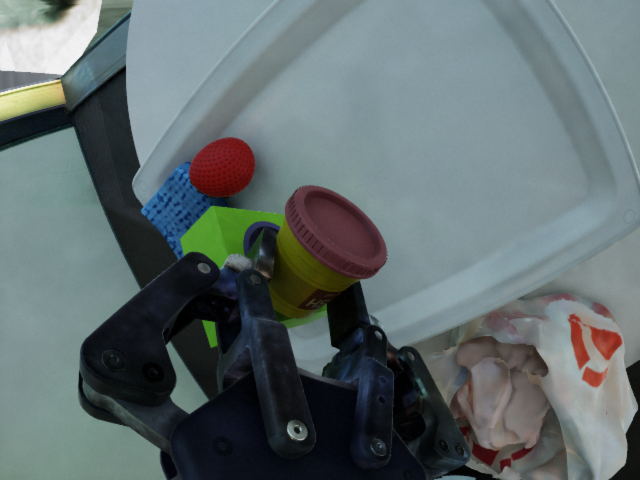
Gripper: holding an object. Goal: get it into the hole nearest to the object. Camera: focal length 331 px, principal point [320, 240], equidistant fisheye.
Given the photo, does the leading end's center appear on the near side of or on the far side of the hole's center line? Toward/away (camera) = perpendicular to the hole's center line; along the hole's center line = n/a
Near side

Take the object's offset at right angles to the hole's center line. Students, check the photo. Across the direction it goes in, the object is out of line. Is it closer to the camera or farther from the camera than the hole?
Closer

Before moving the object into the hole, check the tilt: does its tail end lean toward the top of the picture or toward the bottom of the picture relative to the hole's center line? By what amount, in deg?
Up, 15°

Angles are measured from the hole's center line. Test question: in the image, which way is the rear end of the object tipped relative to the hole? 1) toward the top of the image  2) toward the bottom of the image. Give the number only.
1

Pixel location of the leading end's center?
[287, 289]

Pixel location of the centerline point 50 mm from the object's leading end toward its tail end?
[343, 223]

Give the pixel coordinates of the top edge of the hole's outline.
[259, 227]

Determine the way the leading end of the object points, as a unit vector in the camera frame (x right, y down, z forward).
[-0.55, 0.67, 0.51]

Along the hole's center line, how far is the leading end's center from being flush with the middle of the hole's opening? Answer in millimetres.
6 mm

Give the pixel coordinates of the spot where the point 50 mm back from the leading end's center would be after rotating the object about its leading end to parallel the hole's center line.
[362, 245]

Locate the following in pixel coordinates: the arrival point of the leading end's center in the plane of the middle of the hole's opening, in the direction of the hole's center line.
[280, 294]
